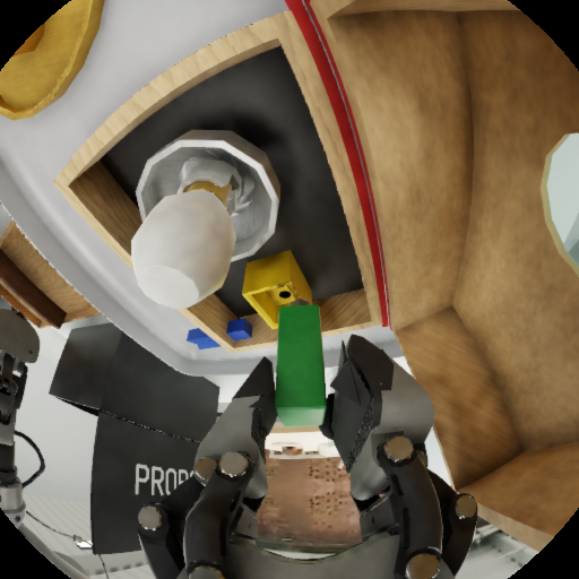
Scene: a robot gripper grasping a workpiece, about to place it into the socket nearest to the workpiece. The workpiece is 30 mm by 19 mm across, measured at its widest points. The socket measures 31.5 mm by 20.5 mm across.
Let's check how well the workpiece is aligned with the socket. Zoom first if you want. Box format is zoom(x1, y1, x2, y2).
zoom(200, 250, 410, 460)
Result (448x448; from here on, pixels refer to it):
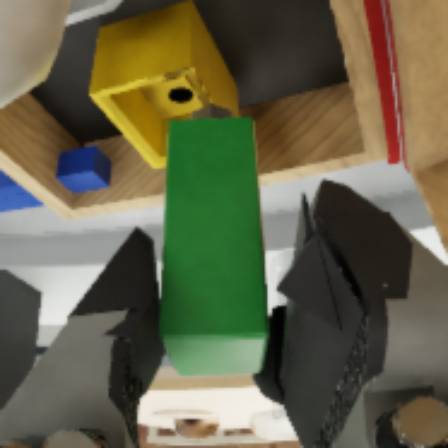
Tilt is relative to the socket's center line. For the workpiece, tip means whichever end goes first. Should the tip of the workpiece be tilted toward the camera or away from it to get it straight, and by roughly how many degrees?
Toward the camera, 4°
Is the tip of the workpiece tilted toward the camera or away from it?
away
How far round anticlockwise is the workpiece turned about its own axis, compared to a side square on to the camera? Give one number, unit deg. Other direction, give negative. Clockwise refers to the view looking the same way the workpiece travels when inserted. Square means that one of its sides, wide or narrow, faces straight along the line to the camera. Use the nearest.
+2
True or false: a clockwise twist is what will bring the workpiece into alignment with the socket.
False
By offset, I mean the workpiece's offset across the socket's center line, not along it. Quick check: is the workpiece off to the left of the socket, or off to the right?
It's off to the right.
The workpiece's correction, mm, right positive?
-11 mm
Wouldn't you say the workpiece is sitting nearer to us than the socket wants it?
Yes
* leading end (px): (212, 131)
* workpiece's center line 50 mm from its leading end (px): (216, 329)
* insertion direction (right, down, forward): [0.00, -0.77, 0.64]
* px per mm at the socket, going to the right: 3.9
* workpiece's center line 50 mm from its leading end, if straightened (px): (217, 334)
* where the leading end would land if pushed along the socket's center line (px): (212, 115)
